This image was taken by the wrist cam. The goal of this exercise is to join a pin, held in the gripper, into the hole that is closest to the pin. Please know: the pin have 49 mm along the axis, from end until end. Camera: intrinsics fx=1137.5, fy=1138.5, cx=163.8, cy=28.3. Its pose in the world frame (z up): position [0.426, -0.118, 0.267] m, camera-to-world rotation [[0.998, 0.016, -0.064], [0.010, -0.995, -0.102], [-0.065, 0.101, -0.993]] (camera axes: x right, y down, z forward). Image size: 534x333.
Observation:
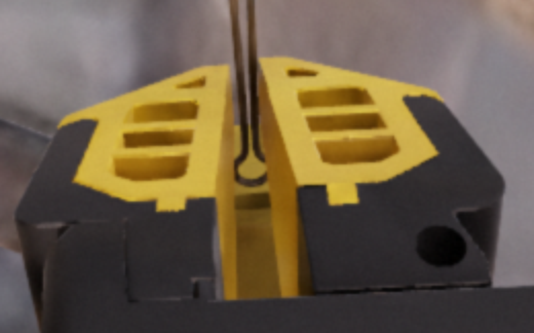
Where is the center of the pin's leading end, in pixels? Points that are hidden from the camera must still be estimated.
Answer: [253, 186]
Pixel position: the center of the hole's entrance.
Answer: [263, 200]
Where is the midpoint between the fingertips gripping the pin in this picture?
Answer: [247, 93]
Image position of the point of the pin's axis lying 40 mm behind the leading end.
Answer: [242, 6]
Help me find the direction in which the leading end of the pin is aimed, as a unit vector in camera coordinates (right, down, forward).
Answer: [0.09, 0.84, 0.54]
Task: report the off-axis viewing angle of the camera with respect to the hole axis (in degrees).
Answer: 57°
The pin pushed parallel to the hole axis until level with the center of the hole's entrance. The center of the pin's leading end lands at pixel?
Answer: [253, 199]
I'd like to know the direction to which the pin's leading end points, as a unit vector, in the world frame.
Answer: [0.07, -0.89, -0.45]
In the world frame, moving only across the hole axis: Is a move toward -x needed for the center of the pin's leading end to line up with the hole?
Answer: no
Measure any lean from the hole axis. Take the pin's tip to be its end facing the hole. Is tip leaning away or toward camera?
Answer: away
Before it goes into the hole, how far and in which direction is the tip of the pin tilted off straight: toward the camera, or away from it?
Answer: 9° away from the camera
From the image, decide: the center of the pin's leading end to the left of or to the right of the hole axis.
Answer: left
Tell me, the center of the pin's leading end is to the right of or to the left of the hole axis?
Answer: left
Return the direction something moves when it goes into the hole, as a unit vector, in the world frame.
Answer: [0.07, -0.95, -0.31]
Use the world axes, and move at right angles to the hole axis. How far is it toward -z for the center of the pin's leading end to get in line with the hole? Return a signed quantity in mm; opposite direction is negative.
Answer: -0.4
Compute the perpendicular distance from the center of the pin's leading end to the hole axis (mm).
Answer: 1.8 mm
